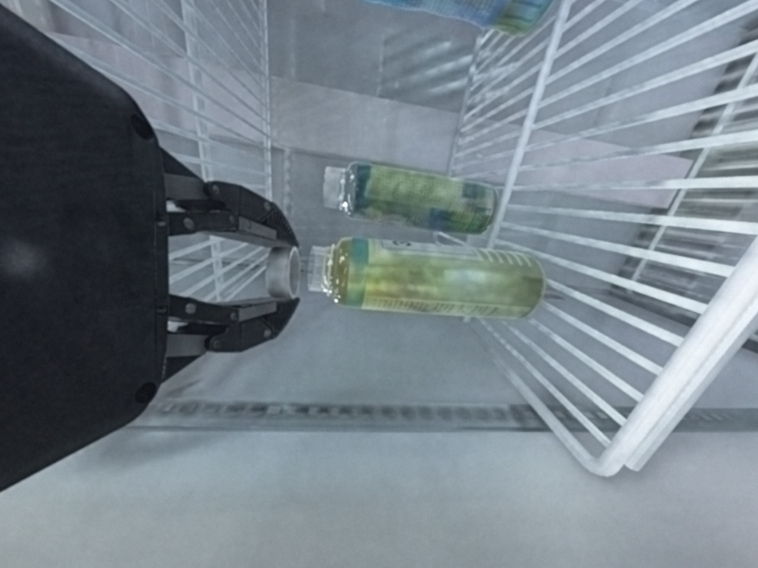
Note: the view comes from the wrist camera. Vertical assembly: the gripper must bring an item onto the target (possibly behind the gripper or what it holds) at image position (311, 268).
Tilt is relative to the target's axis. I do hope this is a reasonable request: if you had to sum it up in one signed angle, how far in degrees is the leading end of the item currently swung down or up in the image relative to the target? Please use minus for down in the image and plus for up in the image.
+3°

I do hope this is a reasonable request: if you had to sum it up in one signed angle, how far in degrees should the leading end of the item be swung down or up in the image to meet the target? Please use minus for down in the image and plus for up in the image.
-3°

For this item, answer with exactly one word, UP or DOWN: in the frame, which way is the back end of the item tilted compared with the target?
DOWN

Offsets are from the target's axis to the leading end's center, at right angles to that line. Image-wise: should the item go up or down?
Up
